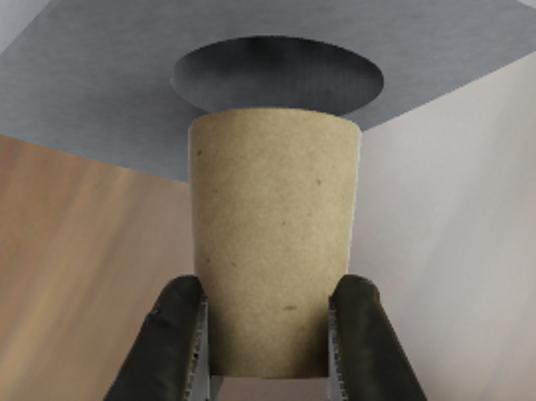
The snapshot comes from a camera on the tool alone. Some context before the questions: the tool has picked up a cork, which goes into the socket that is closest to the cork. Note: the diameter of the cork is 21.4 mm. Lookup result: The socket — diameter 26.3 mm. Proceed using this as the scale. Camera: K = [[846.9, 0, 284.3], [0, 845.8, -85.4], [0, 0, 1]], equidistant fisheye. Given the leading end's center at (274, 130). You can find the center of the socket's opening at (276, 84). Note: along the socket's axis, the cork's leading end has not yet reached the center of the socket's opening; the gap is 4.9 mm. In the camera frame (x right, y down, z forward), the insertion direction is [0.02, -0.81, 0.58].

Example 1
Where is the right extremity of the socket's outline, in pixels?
(383, 86)
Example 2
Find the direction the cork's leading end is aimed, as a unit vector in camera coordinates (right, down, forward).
[0.02, -0.87, 0.49]
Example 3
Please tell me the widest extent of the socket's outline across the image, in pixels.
212
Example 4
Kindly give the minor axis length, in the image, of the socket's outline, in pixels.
87
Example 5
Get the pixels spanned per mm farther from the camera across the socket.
3.3
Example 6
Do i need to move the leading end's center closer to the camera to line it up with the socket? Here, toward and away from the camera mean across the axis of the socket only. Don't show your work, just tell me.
Yes
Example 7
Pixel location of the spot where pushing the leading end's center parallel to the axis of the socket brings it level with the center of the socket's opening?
(275, 94)
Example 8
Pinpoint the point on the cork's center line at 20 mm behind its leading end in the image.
(270, 290)
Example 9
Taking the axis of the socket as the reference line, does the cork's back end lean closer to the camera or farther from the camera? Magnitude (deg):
6° farther
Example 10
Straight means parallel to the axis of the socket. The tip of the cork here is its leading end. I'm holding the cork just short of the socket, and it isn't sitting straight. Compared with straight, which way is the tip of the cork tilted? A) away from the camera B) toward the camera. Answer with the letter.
B
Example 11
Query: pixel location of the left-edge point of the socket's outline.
(169, 81)
